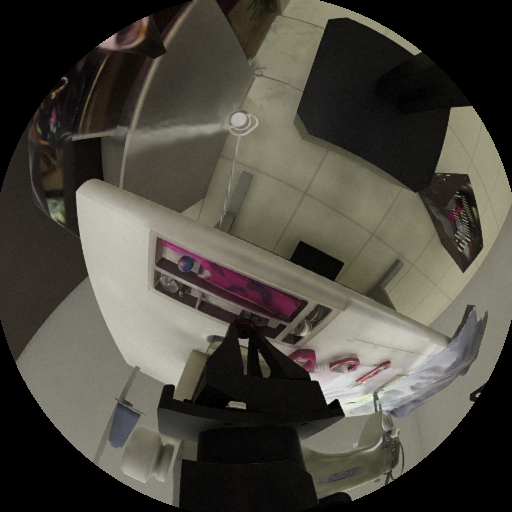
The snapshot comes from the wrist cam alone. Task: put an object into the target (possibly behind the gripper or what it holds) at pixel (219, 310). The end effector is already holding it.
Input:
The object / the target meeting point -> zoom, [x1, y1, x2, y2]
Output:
[160, 230, 320, 390]
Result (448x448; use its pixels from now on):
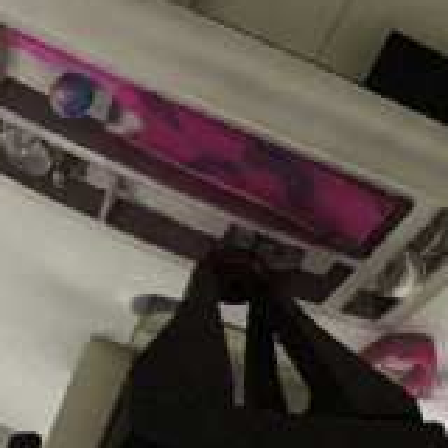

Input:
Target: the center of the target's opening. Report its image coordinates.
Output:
x=167, y=225

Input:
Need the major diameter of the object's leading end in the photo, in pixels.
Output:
61 px

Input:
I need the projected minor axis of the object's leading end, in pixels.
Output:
42 px

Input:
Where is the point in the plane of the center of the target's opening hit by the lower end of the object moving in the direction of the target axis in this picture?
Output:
x=239, y=245

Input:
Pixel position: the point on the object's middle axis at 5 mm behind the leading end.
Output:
x=234, y=277

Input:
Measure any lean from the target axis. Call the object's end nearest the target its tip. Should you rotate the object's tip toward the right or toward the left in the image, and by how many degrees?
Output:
Toward the right, 8°

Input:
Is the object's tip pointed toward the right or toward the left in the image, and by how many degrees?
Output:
Toward the left, 8°

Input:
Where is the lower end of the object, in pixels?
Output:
x=234, y=267

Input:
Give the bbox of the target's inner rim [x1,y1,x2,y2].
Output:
[102, 174, 240, 268]

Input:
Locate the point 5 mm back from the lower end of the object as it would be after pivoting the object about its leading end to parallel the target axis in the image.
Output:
x=231, y=278

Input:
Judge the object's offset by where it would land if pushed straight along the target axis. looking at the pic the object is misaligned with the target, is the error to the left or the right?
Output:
to the right

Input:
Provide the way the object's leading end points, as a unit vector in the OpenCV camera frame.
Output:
[-0.05, -0.40, 0.92]

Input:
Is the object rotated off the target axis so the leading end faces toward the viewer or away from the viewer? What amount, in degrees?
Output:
Away, 10°
